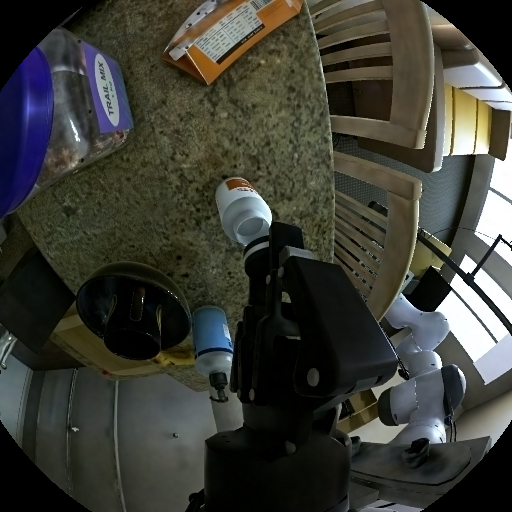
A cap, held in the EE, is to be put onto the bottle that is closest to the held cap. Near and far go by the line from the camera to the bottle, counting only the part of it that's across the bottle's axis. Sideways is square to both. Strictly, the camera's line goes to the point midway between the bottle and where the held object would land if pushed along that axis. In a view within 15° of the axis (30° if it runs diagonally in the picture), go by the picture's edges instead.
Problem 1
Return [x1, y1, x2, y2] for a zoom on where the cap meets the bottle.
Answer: [210, 170, 330, 290]
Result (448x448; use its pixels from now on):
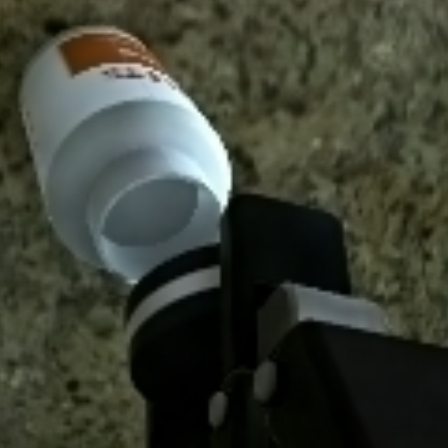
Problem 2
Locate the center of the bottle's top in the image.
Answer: (161,232)
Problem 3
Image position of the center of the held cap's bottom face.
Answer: (225,306)
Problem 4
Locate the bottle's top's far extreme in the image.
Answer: (186,278)
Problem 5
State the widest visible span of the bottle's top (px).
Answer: 131 px
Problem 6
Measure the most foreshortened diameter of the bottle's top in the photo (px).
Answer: 108 px
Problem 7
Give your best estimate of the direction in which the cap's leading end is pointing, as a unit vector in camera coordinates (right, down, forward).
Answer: [-0.10, -0.82, 0.57]
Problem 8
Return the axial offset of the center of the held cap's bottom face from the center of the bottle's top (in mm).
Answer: 41.9 mm
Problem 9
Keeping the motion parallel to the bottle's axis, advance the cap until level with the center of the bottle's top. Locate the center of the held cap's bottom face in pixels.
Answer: (170,206)
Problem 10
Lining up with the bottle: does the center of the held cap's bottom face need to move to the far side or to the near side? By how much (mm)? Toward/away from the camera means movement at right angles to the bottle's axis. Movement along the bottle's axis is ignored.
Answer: far side, 5.2 mm
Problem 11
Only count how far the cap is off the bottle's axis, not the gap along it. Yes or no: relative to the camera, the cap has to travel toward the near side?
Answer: No
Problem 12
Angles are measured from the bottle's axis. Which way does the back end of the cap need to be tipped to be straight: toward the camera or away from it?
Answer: The back end needs to be tipped toward the camera.
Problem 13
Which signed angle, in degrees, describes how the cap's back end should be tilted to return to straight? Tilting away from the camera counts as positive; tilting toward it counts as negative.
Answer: -14°
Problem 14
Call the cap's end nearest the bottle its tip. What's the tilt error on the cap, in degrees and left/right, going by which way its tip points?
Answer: 15° right
